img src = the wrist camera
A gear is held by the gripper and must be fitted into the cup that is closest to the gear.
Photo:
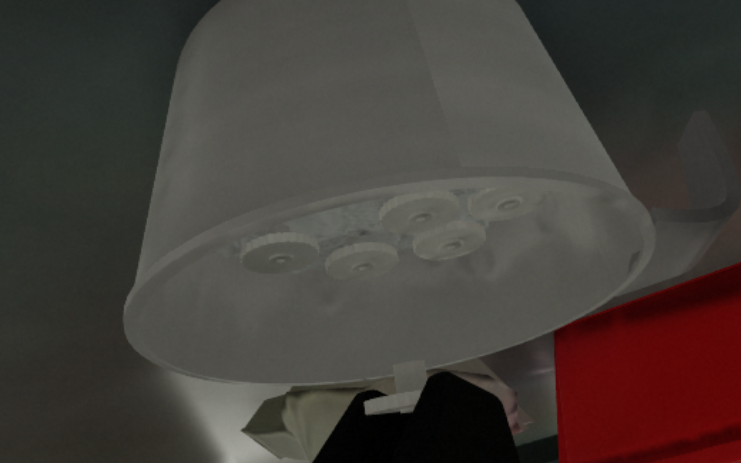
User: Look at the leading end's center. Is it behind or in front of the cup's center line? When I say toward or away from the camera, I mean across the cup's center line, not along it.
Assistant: In front
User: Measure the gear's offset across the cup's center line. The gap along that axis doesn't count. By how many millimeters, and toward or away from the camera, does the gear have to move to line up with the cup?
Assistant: 9.6 mm away from the camera.
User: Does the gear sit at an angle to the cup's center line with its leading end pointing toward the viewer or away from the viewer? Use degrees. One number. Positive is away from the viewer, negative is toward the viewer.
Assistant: -9.4
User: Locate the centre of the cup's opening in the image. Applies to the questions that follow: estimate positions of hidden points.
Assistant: (400, 308)
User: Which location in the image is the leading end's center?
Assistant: (408, 363)
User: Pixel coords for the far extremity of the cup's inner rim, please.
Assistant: (411, 371)
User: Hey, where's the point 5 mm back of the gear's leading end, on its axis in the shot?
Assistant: (413, 394)
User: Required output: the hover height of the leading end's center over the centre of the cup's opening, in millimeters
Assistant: 12.7 mm
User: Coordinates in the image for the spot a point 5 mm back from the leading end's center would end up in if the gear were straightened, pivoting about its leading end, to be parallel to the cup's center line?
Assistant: (414, 393)
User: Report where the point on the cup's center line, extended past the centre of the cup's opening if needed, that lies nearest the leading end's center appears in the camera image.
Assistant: (412, 377)
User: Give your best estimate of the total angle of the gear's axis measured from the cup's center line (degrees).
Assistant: 9.5°
